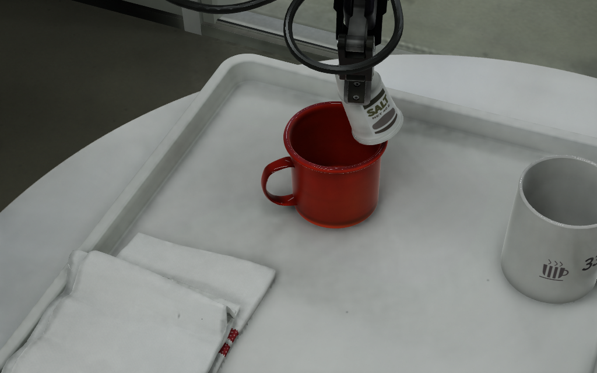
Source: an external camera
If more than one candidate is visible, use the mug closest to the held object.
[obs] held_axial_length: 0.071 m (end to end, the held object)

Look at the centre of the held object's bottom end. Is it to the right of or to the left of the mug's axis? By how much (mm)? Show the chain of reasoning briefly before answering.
Lower end at [377, 125], mug at [335, 134]
Gap along the axis ≈ 15.7 mm
Pushed straight in, it lands at [377, 139]
Its miss has a component of 41.4 px to the right
Scale that way ≈ 1.15 px/mm
Offset = 41.4 / 1.15 = 36.0 mm
So: Right, 36.0 mm

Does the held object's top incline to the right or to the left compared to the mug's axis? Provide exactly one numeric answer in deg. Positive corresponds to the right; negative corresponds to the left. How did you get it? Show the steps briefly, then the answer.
Lower end at [377, 125]
20 mm back along its center line: [370, 109]
If it were straight, that would be at [378, 107]
The difference has a component of 8.4 px to the left
At about 1.2 px/mm, that's 8.4 / 1.2 = 7.0 mm
Its top leans asin(7.0 / 20) = 20° that way, so its lower end points to the right
So: -20

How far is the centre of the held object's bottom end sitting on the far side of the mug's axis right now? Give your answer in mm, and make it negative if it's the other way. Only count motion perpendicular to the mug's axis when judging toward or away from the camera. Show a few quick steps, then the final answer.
Lower end at [377, 125], mug at [335, 134]
Gap along the axis ≈ 15.7 mm
Pushed straight in, it lands at [377, 139]
Its miss has a component of 4.3 px nearer to the camera
Scale that way ≈ 0.77 px/mm
Offset = 4.3 / 0.77 = 5.6 mm
So: -5.6

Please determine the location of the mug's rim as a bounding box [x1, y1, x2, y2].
[288, 103, 382, 167]

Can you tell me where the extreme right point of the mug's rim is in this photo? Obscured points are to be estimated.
[383, 135]

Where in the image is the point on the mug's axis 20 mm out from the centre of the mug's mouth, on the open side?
[335, 116]

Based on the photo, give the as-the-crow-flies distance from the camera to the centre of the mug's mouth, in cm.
79.4 cm

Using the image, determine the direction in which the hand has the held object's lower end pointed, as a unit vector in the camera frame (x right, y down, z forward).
[0.38, 0.65, 0.66]
